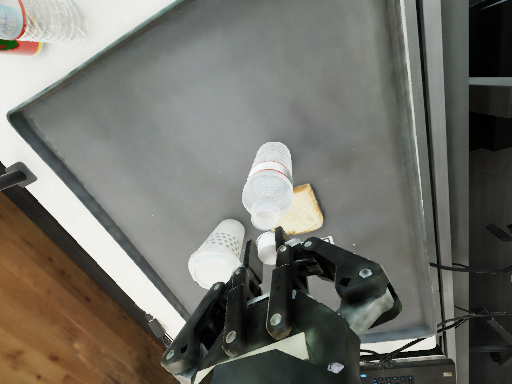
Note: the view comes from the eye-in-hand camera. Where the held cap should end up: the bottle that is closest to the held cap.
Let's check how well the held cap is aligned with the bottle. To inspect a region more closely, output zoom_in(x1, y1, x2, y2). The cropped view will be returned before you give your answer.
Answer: zoom_in(220, 170, 320, 270)
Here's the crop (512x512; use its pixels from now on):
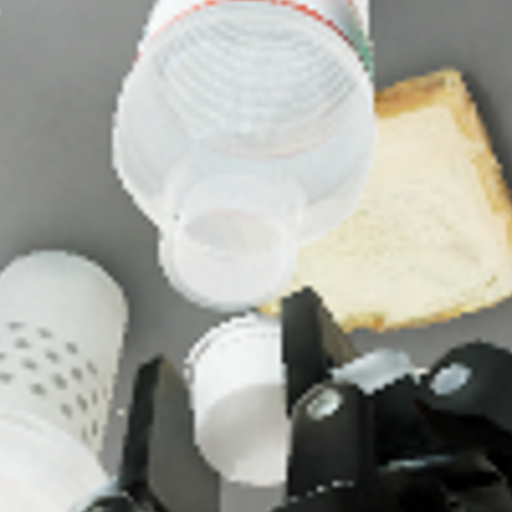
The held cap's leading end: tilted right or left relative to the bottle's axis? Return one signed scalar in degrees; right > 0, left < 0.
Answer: -8
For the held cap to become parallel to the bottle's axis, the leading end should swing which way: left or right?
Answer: Right
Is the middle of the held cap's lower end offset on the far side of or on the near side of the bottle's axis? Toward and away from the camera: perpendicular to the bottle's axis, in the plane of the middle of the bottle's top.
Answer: Far side
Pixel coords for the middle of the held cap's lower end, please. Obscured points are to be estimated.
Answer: [259, 370]
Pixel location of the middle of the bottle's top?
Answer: [229, 258]
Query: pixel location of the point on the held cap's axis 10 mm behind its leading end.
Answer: [264, 409]
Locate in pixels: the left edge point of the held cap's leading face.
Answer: [186, 369]
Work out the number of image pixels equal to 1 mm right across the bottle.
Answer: 5.2
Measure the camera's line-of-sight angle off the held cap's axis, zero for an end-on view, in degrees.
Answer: 43
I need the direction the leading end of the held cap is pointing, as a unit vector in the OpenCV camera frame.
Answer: [-0.04, -0.49, 0.87]
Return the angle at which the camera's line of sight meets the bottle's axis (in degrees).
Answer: 35
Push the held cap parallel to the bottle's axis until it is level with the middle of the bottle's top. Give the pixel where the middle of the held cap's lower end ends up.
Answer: [263, 322]
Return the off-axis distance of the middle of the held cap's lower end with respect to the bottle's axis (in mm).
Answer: 16
